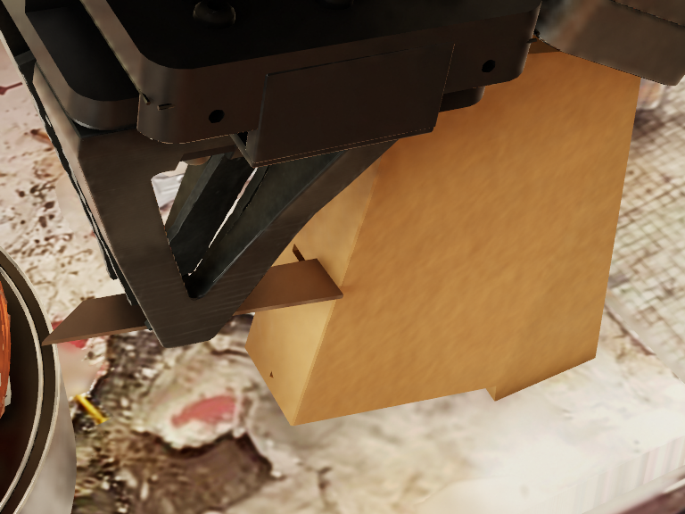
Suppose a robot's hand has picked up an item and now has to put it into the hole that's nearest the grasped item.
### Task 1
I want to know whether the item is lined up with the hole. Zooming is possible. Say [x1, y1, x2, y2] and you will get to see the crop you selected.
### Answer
[240, 210, 400, 370]
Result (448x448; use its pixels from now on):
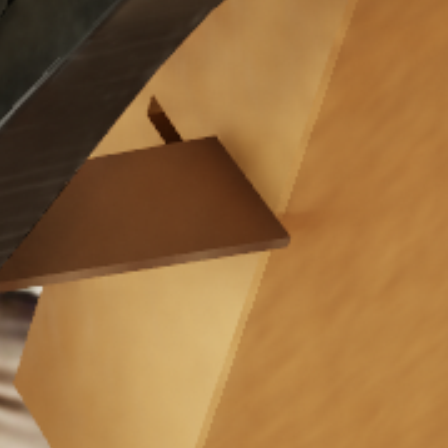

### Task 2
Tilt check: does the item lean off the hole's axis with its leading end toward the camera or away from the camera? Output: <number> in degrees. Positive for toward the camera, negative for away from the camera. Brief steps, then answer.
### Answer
If it were straight, the item would be seen about 61° from end-on
It's seen about 61° from end-on
Its rear end leans 61 - 61 = 0°
So: 0

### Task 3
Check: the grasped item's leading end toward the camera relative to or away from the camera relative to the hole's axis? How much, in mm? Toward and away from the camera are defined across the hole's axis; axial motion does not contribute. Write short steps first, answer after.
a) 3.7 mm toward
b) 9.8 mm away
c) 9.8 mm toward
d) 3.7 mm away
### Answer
Leading end at (252, 190), hole at (186, 160)
Gap along the axis ≈ 0.2 mm
Pushed straight in, it lands at (253, 190)
Its miss has a component of 62.8 px toward the camera
Scale that way ≈ 6.38 px/mm
Offset = 62.8 / 6.38 = 9.8 mm
So: c

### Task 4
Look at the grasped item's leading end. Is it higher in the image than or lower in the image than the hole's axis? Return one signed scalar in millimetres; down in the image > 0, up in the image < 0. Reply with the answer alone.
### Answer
3.0

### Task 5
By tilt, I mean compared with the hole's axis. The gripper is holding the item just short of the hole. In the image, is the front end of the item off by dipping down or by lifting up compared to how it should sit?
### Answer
up

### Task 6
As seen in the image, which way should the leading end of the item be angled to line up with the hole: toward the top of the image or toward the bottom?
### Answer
bottom

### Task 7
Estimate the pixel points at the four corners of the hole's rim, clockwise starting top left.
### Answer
(152, 93), (226, 207), (220, 227), (146, 114)

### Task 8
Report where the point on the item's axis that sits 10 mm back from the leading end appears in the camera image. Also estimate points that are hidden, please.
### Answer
(134, 212)

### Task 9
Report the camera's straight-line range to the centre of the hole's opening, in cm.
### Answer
36.8 cm

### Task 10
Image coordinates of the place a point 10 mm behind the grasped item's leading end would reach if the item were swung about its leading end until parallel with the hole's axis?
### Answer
(134, 208)
